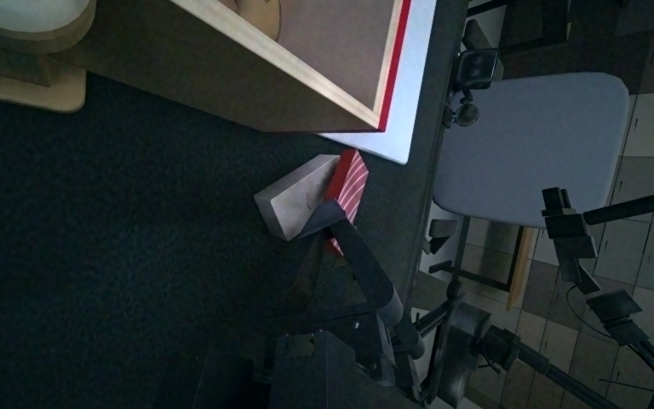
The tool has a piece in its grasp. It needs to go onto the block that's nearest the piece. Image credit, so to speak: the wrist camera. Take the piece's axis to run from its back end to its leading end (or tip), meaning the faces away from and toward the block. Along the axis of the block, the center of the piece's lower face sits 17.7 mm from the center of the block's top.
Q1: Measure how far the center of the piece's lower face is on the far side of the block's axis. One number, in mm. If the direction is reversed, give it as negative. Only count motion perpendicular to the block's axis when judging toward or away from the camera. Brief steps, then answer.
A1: Leading end at x=336, y=198, block at x=316, y=196
Gap along the axis ≈ 17.7 mm
Pushed straight on, it lands at x=319, y=194
Its miss has a component of 3.0 px further from the camera
Scale that way ≈ 0.96 px/mm
Offset = 3.0 / 0.96 = 3.1 mm
So: 3.1
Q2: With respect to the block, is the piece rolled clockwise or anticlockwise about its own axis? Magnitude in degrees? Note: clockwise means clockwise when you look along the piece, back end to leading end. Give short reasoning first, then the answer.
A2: Across its leading end, its midline runs from x=319, y=244 to x=350, y=161
Matched to the block, that would run from x=310, y=229 to x=355, y=175
So it's rolled about 20° anticlockwise
So: 20 degrees anticlockwise
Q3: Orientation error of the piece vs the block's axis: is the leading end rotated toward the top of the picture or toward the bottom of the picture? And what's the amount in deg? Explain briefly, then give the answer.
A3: Leading end at x=336, y=198
10 mm back along its center line: x=349, y=197
If it were straight, that would be at x=347, y=200
The difference has a component of 3.4 px toward the top of the picture
At about 1.47 px/mm, that's 3.4 / 1.47 = 2.3 mm
Its back end leans asin(2.3 / 10) = 13° that way, so its leading end points toward the bottom of the picture
So: 13 degrees down
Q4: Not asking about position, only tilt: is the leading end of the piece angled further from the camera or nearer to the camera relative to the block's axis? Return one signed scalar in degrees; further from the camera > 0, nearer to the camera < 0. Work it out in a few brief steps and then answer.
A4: Leading end at x=336, y=198
10 mm back along its center line: x=349, y=197
If it were straight, that would be at x=347, y=200
The difference has a component of 1.6 px further from the camera
At about 0.93 px/mm, that's 1.6 / 0.93 = 1.7 mm
Its back end leans asin(1.7 / 10) = 10° that way, so its leading end points nearer to the camera
So: -10
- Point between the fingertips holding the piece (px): x=340, y=213
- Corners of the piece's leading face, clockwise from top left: x=343, y=149, x=355, y=172, x=328, y=254, x=309, y=233
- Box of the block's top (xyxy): [269, 154, 350, 244]
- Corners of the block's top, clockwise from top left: x=269, y=198, x=340, y=154, x=350, y=195, x=288, y=244
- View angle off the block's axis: 43 degrees
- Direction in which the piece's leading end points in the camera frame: [-0.84, 0.05, 0.54]
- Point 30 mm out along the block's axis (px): x=346, y=203
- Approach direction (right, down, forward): [-0.70, -0.16, 0.69]
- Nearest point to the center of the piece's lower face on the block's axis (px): x=333, y=200
